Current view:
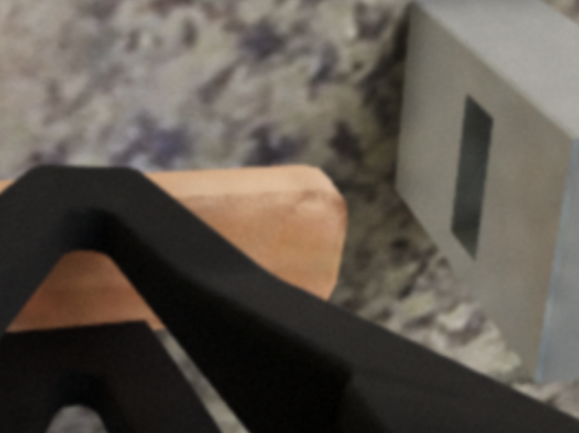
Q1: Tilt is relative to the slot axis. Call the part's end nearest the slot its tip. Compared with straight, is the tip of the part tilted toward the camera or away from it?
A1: The tip is tilted 6.3° away from the camera.
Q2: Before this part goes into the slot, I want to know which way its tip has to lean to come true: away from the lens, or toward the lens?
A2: Toward the lens
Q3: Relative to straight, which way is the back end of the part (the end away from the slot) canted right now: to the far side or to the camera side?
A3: Camera side
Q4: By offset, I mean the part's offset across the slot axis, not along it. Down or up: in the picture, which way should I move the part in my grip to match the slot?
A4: up
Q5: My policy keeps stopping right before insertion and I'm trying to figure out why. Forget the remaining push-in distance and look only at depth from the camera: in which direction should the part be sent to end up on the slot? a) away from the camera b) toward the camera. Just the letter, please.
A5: a
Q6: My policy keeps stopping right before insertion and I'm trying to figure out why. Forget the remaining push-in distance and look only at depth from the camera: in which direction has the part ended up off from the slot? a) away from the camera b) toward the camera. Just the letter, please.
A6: b
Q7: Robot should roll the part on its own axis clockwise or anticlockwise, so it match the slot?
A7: anticlockwise
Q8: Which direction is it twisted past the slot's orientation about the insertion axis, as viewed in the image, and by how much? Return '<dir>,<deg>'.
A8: clockwise,3.3
